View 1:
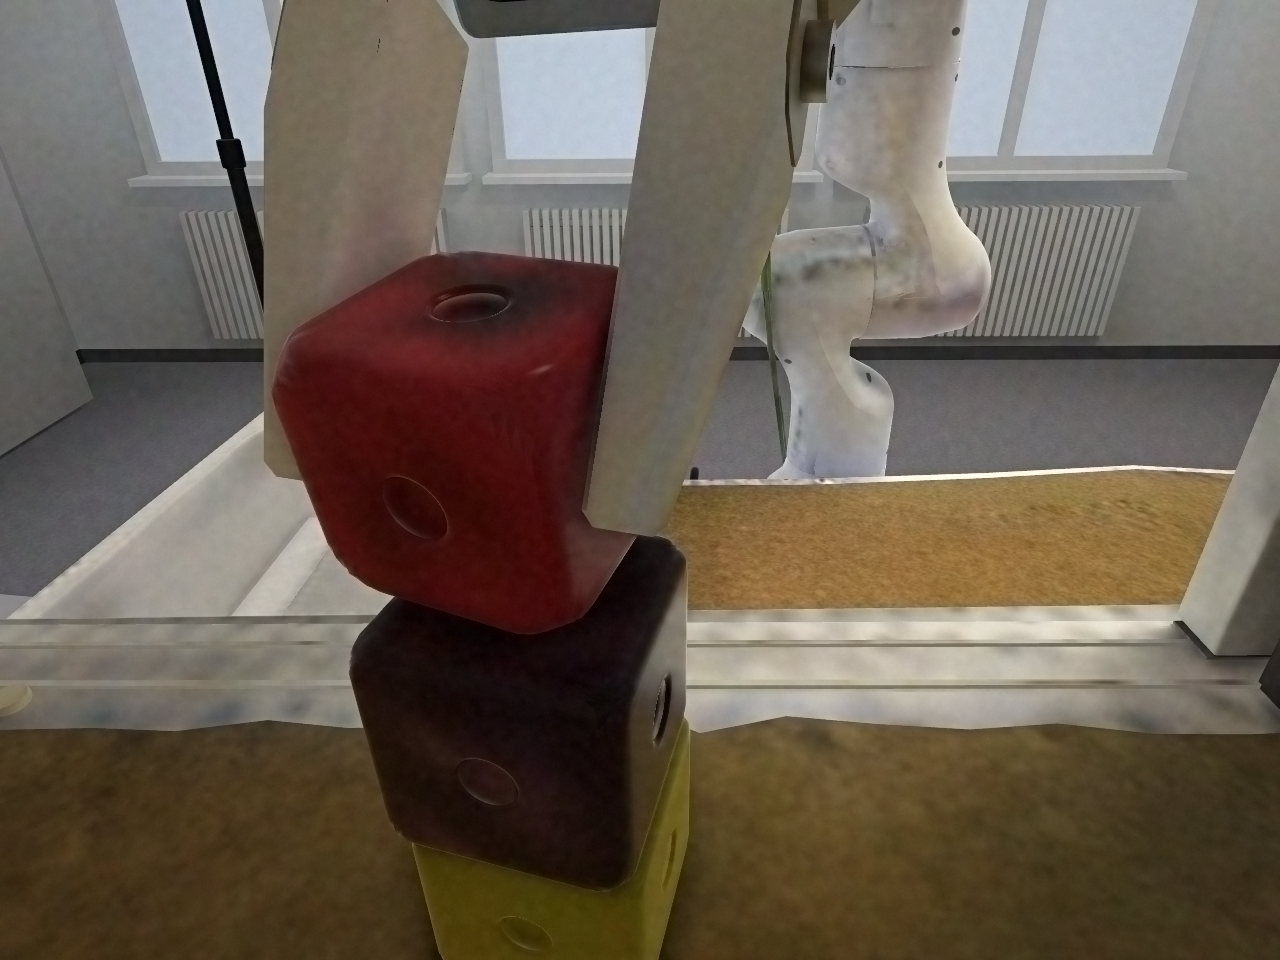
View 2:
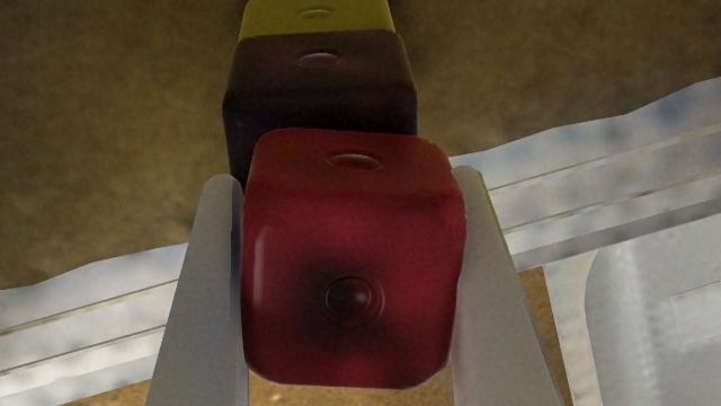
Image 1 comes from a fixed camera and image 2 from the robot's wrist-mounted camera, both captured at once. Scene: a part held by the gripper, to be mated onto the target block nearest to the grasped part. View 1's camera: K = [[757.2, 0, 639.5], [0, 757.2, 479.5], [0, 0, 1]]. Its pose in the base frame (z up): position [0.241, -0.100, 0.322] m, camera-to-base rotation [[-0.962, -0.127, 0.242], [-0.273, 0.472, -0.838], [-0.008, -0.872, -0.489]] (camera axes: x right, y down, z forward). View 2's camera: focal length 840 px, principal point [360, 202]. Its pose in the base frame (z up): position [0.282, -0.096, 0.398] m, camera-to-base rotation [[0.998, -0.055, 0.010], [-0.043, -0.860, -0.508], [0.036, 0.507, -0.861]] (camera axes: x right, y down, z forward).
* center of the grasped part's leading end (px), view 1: [515, 535]
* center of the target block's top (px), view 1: [531, 583]
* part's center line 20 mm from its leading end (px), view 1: [489, 406]
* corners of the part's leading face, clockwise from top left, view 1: [338, 586], [479, 450], [672, 490], [566, 657]
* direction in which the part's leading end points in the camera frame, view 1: [0.05, 0.81, 0.59]
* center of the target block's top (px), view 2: [323, 183]
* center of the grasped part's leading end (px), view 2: [344, 212]
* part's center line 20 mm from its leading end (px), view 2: [347, 262]
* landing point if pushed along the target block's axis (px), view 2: [344, 200]
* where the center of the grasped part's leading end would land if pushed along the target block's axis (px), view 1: [518, 562]
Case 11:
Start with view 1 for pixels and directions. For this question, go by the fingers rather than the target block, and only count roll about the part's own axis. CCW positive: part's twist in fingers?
-6°
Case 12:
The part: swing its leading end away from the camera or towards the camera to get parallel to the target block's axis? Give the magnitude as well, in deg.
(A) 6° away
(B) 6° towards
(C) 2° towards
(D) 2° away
B
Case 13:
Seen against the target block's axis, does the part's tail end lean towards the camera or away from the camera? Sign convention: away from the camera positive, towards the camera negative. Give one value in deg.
-6
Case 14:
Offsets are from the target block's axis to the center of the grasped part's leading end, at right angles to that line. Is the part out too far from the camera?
Yes
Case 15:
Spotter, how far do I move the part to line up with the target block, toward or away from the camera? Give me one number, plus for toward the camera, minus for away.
+5 mm
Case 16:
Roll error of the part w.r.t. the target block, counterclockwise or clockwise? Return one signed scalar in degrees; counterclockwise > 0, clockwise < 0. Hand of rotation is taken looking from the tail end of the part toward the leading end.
-8
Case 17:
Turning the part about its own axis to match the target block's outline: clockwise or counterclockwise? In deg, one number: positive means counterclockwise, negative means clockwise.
8
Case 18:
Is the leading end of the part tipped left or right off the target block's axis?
right
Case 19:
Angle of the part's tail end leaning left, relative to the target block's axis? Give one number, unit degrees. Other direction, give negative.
4
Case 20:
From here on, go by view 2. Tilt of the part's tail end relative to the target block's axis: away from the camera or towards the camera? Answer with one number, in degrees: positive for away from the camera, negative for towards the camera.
-7
